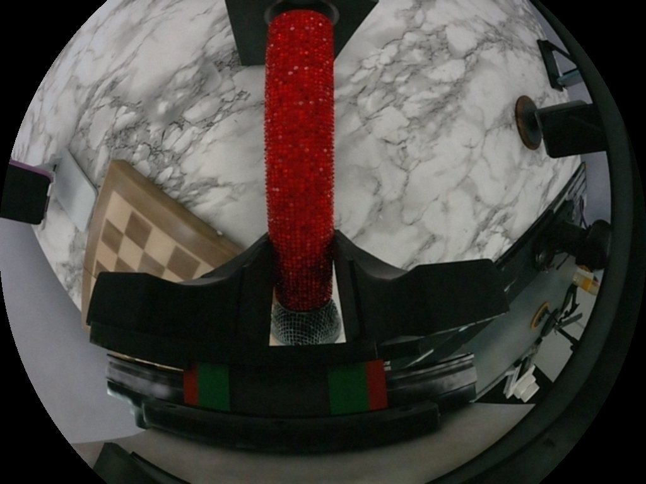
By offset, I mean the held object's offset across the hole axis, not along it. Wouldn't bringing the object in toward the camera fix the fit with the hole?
No

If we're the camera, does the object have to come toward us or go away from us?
away from us
